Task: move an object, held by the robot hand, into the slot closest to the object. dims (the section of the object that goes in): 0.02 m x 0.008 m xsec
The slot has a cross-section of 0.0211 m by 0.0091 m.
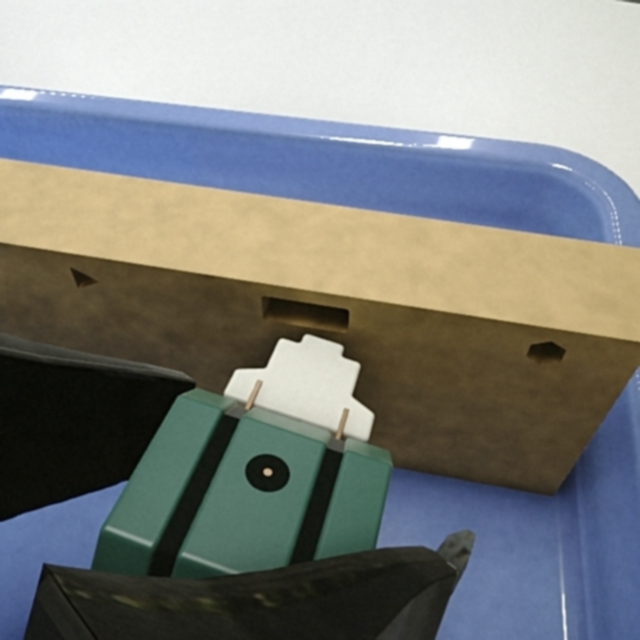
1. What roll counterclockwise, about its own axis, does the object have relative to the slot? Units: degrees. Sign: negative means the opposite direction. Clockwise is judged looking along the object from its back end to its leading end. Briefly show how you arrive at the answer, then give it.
Across its leading end, its midline runs from (302, 344) to (341, 356)
Matched to the slot, that would run from (302, 346) to (342, 354)
So it's rolled about 8° clockwise
Answer: -8
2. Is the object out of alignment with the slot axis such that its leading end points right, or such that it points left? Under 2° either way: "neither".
Right
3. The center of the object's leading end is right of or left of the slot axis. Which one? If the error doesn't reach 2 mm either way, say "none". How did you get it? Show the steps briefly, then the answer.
Leading end at (321, 350), slot at (305, 314)
Gap along the axis ≈ 4.5 mm
Pushed straight in, it lands at (325, 335)
Its miss has a component of 24.9 px right
Scale that way ≈ 4.13 px/mm
Offset = 24.9 / 4.13 = 6.0 mm
Answer: Right
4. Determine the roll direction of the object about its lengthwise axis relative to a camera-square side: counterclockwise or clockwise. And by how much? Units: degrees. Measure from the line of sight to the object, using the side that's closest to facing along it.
4° counterclockwise
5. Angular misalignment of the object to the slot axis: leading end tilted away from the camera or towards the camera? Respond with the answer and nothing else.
Away
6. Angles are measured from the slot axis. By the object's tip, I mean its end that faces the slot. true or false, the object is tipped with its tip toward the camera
false
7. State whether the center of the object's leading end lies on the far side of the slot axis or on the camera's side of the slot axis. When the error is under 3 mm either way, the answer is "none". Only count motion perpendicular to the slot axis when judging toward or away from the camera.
Far side
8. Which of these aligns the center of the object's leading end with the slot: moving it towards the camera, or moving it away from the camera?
Towards
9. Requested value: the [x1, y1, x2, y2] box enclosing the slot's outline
[261, 295, 349, 333]
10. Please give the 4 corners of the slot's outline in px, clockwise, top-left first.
(261, 295), (349, 309), (347, 333), (263, 319)
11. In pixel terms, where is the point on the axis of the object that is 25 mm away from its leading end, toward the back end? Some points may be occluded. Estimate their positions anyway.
(293, 425)
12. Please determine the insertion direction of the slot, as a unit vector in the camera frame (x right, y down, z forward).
[0.19, -0.76, 0.62]
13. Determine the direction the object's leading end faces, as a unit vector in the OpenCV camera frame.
[0.25, -0.61, 0.75]
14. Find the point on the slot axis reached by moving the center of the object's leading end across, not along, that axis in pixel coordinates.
(301, 329)
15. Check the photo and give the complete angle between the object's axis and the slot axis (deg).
12
